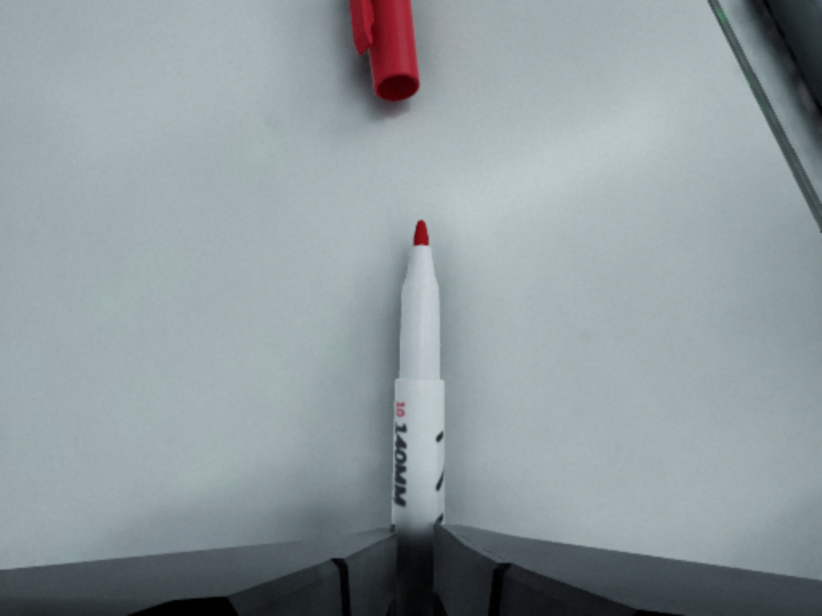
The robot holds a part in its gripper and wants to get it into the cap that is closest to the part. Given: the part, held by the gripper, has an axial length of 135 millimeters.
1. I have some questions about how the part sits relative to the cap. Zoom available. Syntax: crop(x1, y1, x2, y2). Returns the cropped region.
crop(170, 0, 620, 450)
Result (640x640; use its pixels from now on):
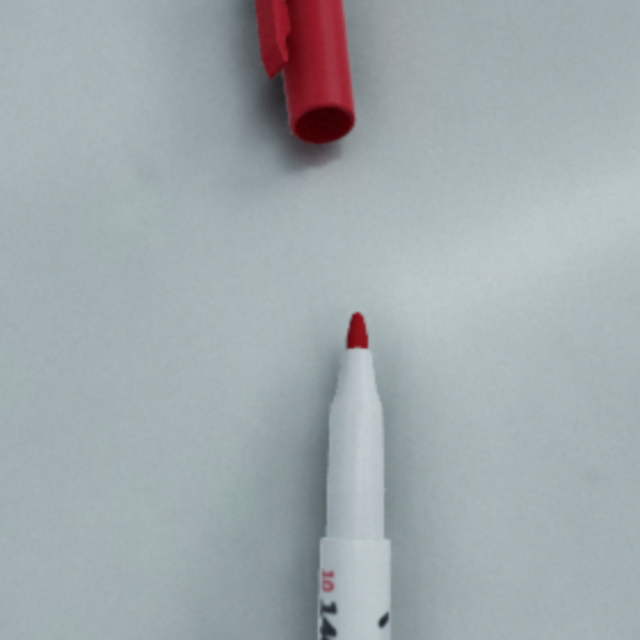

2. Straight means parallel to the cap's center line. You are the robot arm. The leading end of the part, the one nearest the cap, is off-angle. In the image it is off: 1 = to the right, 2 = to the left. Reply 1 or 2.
1

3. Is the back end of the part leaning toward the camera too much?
Yes

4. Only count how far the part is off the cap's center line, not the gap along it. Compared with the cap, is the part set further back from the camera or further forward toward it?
Further forward

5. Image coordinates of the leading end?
(357, 312)

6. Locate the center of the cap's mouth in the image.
(323, 125)

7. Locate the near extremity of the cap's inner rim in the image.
(320, 107)

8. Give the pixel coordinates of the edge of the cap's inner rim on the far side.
(325, 142)

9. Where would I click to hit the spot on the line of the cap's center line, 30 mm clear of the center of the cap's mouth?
(346, 306)

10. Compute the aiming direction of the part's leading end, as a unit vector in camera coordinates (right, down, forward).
[0.01, -0.98, 0.18]

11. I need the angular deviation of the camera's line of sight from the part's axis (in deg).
66°

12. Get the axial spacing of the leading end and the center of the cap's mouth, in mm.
32 mm

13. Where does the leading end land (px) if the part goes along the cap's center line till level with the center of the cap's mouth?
(332, 113)

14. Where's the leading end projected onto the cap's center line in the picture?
(347, 318)

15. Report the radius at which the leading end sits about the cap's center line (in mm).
3 mm
